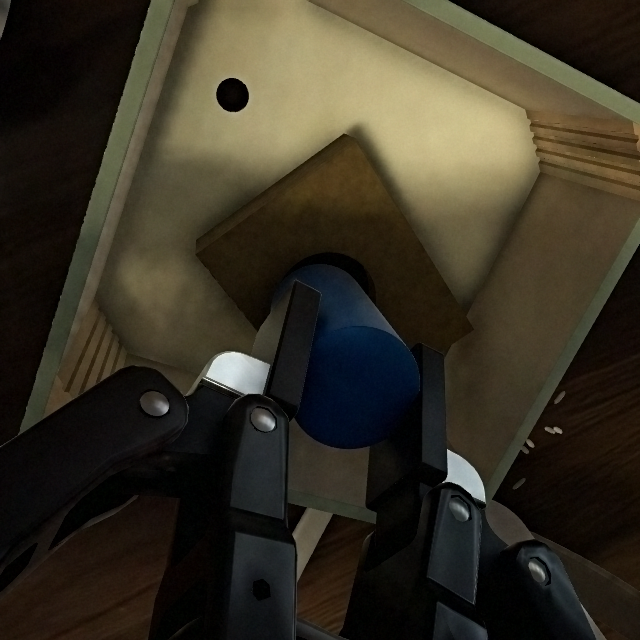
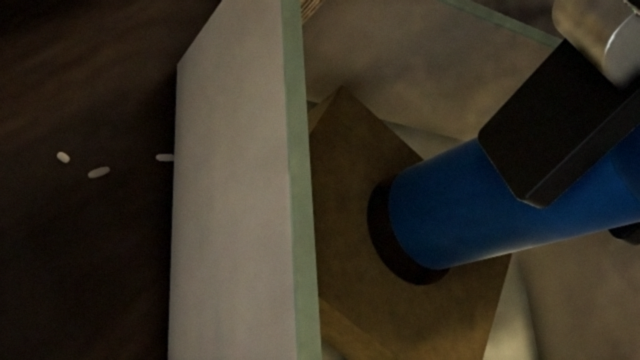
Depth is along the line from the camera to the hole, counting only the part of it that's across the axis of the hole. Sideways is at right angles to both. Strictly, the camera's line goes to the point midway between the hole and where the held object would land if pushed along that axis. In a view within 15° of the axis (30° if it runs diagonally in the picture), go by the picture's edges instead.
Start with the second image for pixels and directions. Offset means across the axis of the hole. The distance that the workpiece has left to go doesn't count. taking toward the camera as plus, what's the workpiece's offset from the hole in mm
-3.3 mm
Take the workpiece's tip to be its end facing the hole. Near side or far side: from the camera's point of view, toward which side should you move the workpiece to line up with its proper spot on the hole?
Near side
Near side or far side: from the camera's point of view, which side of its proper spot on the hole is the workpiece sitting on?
Far side
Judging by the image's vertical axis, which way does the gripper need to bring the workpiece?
Down
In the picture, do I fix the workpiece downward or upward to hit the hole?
Fix it downward in the picture.
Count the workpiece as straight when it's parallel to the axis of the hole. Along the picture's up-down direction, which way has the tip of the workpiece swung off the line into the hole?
Upward
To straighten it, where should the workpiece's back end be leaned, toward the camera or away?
It should be leaned toward the camera.
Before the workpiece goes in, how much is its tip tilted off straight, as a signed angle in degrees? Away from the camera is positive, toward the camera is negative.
-2°
